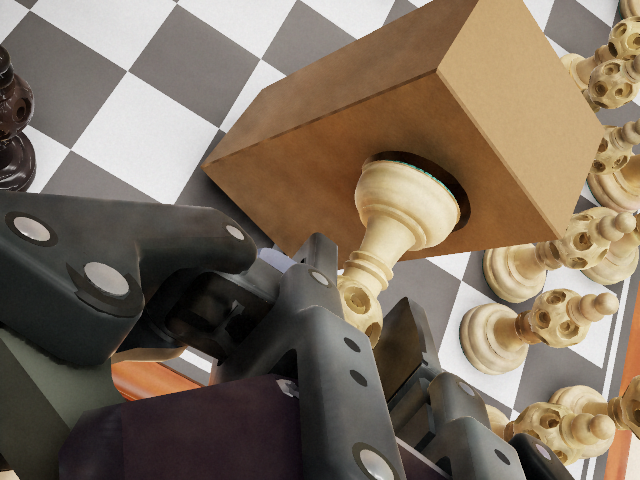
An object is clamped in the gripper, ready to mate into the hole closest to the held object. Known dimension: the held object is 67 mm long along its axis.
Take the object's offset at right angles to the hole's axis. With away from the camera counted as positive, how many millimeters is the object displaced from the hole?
-5.3 mm
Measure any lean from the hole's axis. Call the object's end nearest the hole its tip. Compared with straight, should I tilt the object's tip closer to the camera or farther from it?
Farther from the camera.
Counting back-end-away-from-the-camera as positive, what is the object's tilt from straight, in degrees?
8.0 degrees
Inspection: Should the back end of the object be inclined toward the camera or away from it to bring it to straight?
The back end should be inclined 8.0° toward the camera.
